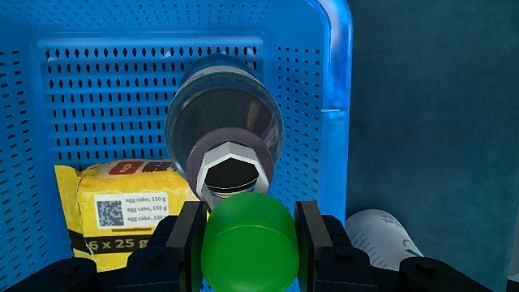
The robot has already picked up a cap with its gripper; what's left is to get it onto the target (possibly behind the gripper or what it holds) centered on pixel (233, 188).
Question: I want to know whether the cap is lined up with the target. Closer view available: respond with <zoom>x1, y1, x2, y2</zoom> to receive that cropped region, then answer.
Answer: <zoom>100, 52, 340, 292</zoom>
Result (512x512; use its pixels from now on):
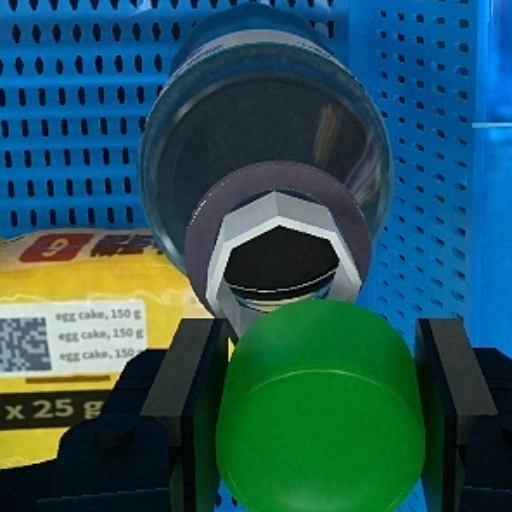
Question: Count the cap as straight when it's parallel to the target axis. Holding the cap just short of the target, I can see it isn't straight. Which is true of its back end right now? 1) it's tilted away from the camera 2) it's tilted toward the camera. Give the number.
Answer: 1
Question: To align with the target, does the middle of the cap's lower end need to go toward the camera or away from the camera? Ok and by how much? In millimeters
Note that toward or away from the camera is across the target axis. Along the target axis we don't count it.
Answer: 14 mm toward
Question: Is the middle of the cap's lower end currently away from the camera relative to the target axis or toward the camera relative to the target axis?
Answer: Away
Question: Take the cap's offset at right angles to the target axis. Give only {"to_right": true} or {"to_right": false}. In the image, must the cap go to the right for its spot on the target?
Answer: {"to_right": false}
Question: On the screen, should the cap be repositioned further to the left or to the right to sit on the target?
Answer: It should be repositioned further to the left.
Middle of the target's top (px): (284, 290)
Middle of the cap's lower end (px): (321, 384)
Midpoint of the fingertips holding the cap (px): (321, 392)
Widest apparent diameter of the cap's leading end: 191 px
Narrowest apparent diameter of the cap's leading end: 164 px
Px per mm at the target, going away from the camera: 5.8
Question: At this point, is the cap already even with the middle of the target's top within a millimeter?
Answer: No
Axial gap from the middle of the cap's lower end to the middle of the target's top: 7 mm
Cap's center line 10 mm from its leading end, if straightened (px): (327, 413)
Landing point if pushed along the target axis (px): (318, 366)
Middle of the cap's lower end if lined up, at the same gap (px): (286, 305)
